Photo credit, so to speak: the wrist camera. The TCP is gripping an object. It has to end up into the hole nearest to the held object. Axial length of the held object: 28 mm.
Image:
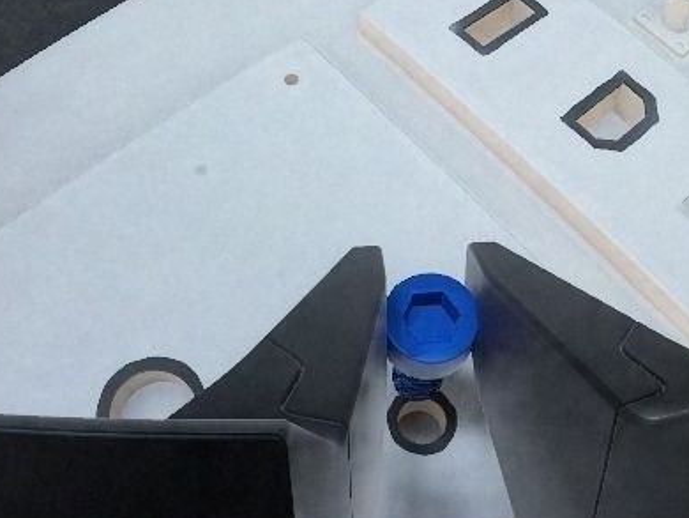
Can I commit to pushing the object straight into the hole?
No. Shift the object 2.7 mm to the right and 3.1 mm nearer to the camera. Then slide it straight in.
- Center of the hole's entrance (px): [422, 420]
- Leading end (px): [417, 377]
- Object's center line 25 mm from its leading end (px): [427, 324]
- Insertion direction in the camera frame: [-0.01, 0.50, 0.87]
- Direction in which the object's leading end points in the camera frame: [0.00, 0.49, 0.87]
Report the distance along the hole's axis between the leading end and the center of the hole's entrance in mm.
Hard to tell when looking along the axis: about 5 to 20 mm. A look from the side would help.
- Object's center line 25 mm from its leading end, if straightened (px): [429, 322]
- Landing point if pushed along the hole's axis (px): [411, 400]
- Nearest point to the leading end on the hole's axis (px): [428, 399]
